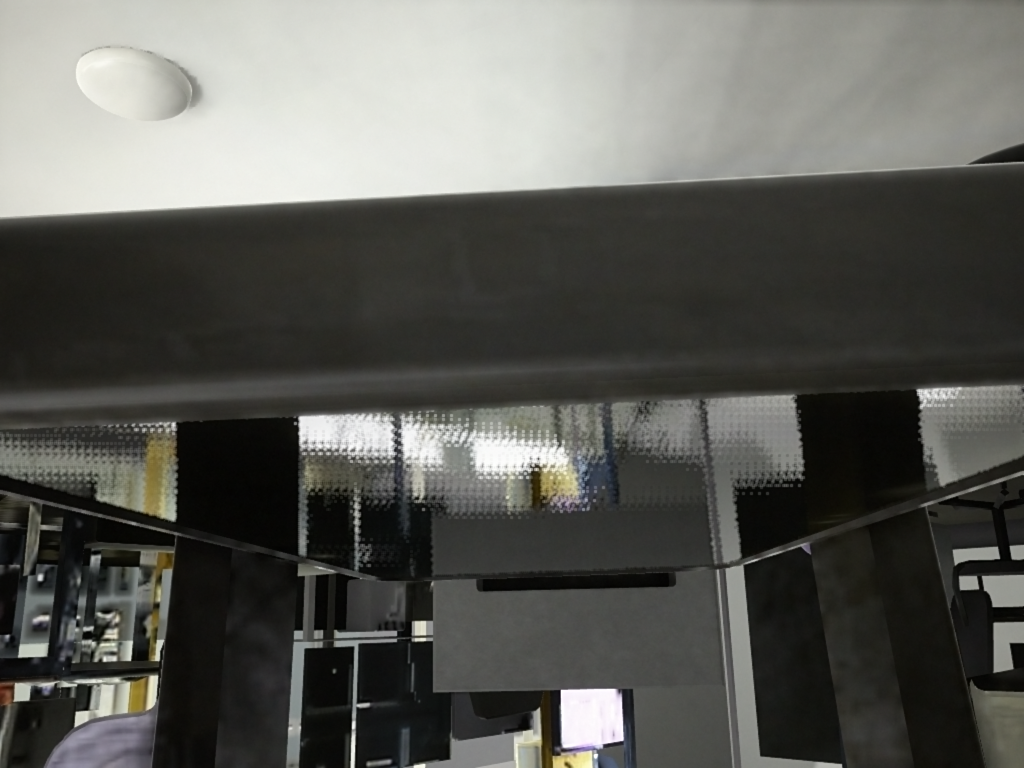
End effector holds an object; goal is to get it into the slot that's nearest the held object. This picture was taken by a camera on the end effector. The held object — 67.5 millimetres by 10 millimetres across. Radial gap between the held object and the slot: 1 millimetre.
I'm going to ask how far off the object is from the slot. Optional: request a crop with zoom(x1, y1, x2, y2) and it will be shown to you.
zoom(310, 170, 820, 680)
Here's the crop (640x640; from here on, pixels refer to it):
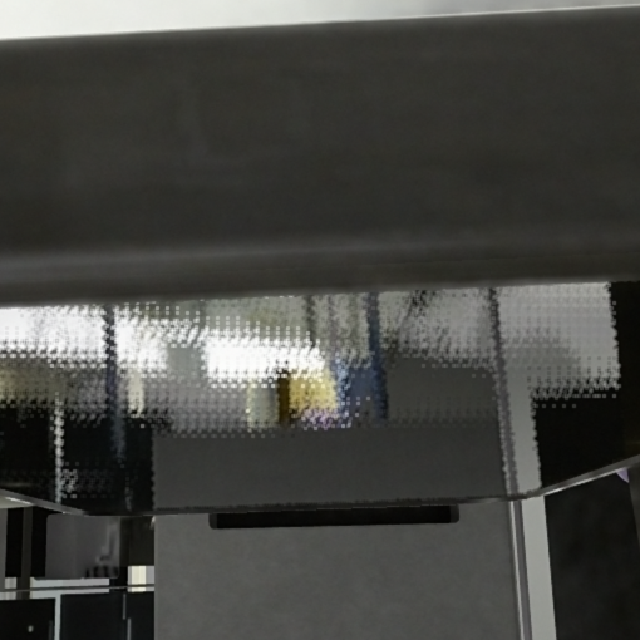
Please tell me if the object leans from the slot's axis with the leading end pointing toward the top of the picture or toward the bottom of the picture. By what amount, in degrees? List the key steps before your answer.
Leading end at (302, 478)
50 mm back along its center line: (298, 440)
If it were straight, that would be at (291, 441)
The difference has a component of 0.5 px toward the top of the picture
At about 9.35 px/mm, that's 0.5 / 9.35 = 0.1 mm
Its rear end leans asin(0.1 / 50) = 0° that way
Answer: 0 deg
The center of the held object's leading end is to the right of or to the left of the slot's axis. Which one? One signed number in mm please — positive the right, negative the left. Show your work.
Leading end at (302, 478), slot at (332, 504)
Gap along the axis ≈ 143.5 mm
Pushed straight in, it lands at (314, 519)
Its miss has a component of 18.6 px to the left
Scale that way ≈ 3.6 px/mm
Offset = 18.6 / 3.6 = 5.2 mm
Answer: -5.2
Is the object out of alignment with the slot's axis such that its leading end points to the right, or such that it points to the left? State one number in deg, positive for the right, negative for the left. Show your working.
Leading end at (302, 478)
50 mm back along its center line: (298, 440)
If it were straight, that would be at (291, 441)
The difference has a component of 7.1 px to the right
At about 9.29 px/mm, that's 7.1 / 9.29 = 0.8 mm
Its rear end leans asin(0.8 / 50) = 1° that way, so its leading end points to the left
Answer: -1
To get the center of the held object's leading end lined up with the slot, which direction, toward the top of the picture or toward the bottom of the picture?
Up
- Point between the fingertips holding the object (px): (292, 324)
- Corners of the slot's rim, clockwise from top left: (208, 485), (456, 478), (460, 522), (208, 529)
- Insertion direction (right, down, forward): [0.07, 0.26, 0.96]
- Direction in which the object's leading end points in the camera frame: [0.05, 0.27, 0.96]
